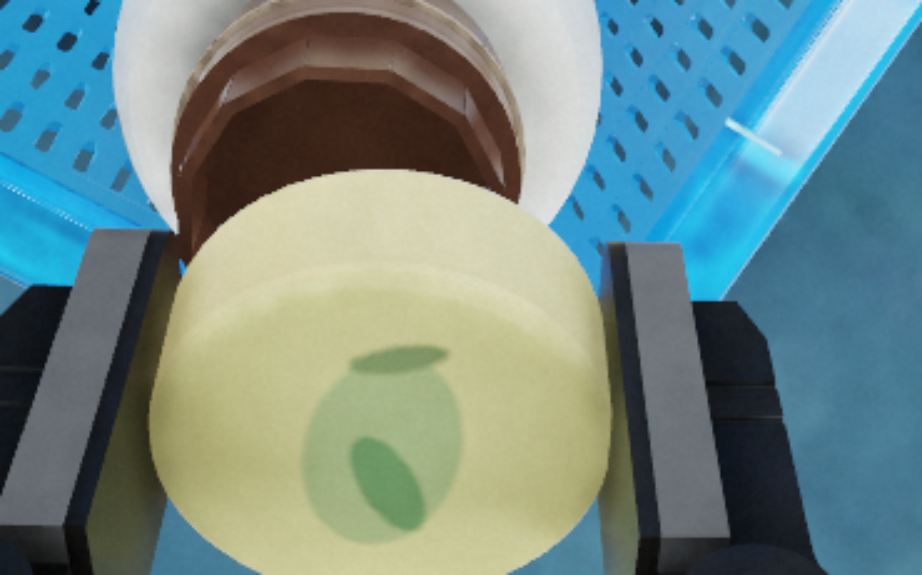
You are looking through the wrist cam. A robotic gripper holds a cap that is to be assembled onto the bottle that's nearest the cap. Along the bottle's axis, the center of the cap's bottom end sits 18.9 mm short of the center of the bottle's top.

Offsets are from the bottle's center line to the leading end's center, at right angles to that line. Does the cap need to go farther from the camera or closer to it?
Closer to the camera, by 3 mm.
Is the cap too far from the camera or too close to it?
Too far from the camera, by 3 mm.
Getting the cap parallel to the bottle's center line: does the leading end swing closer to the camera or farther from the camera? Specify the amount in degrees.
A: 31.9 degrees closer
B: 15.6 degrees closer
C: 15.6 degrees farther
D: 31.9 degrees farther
C
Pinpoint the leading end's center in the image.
(389, 335)
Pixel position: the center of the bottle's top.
(340, 223)
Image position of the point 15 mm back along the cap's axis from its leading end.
(382, 452)
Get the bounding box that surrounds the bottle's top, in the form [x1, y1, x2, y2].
[176, 65, 504, 368]
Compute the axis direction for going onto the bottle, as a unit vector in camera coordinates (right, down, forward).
[-0.07, -0.34, 0.94]
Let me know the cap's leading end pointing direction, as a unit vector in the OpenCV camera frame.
[-0.04, -0.58, 0.81]
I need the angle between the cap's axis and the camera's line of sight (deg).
41.6 degrees
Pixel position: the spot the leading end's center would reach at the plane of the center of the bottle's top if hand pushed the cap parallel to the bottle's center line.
(393, 255)
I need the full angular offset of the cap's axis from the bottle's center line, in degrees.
15.6 degrees
